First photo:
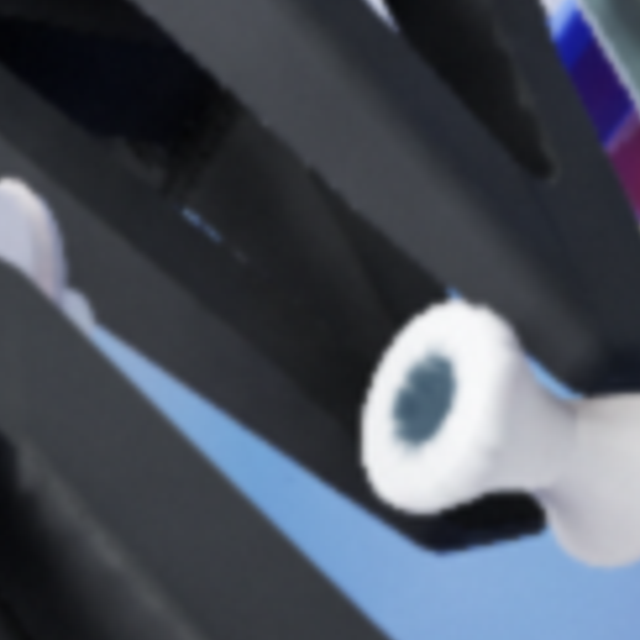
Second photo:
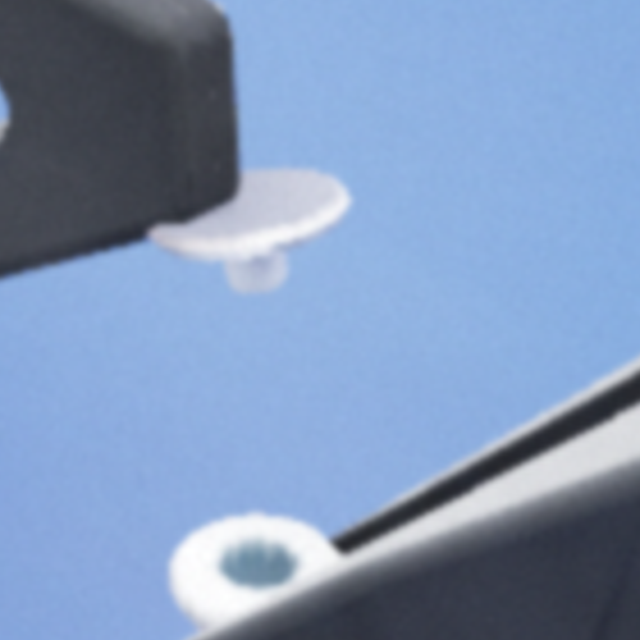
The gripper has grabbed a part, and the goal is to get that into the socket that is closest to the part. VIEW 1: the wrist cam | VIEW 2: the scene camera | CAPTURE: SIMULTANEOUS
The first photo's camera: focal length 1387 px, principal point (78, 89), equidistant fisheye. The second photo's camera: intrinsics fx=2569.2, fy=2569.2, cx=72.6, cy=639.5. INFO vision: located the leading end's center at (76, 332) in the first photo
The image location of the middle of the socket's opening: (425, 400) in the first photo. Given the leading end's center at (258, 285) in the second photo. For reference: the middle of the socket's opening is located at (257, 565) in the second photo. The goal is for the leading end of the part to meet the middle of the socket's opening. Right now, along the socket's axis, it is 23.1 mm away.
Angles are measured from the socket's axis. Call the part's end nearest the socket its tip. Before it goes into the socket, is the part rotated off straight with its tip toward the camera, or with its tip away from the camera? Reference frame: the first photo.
It's rotated with its tip away from the camera.

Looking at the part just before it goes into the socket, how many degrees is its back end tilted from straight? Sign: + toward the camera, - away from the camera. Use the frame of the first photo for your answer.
+9°

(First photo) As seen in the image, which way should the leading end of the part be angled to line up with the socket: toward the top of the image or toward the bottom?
bottom

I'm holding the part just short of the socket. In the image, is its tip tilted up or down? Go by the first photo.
Up
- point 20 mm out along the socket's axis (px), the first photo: (141, 304)
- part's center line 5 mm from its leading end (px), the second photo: (248, 219)
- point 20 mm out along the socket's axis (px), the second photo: (257, 341)
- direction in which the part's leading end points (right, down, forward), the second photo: [0.17, 0.87, 0.47]
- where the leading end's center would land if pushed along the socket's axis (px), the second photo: (258, 546)
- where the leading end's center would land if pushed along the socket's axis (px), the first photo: (413, 441)

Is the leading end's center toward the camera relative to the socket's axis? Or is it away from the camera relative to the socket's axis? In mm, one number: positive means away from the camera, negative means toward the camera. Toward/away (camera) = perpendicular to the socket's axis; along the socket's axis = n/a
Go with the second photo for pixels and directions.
+2.6

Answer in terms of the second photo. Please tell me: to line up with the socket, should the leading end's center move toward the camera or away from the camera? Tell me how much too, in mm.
2.6 mm toward
